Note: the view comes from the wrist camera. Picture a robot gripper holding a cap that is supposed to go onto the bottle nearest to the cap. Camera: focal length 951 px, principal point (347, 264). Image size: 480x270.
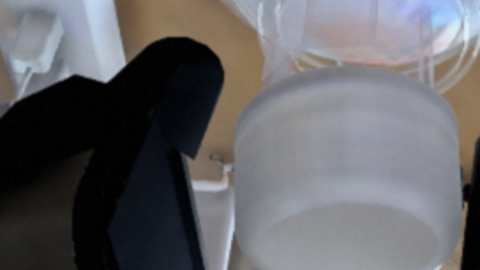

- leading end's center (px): (346, 133)
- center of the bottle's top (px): (348, 103)
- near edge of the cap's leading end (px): (354, 63)
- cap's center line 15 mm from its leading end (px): (348, 231)
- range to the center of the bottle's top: 13.3 cm
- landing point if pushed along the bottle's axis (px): (348, 102)

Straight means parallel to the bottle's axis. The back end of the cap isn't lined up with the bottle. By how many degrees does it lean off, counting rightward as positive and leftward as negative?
+5°

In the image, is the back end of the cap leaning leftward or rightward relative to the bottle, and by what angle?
Rightward, 5°

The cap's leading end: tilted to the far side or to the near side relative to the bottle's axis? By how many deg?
near side, 9 degrees

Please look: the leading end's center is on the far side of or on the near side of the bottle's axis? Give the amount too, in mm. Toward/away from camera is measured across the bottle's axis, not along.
0 mm
